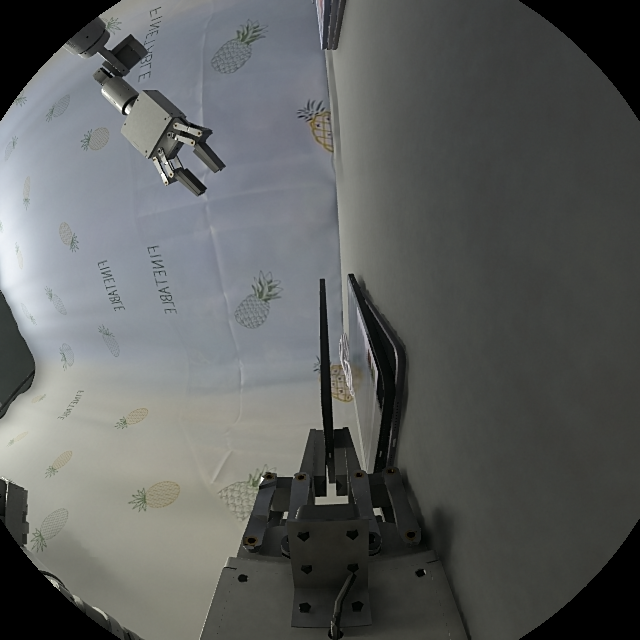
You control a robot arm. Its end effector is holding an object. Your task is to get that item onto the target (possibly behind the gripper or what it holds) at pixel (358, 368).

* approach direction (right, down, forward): [1.00, -0.07, -0.03]
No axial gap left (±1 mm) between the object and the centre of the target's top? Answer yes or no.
no
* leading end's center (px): (330, 371)
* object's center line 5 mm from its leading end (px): (325, 371)
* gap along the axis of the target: 27 mm
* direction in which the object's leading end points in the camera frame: [1.00, -0.06, -0.03]
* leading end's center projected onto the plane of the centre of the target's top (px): (357, 369)
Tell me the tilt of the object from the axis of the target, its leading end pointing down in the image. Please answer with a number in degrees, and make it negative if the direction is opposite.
1
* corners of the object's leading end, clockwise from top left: (324, 275), (329, 361), (332, 398), (336, 487)
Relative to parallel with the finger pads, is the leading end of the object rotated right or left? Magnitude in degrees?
Unclear from this view: somewhere between 78° right and 114° right. I'd look again from closer, or from another side.
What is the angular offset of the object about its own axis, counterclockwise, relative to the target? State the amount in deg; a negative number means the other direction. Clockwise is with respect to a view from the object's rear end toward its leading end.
-3
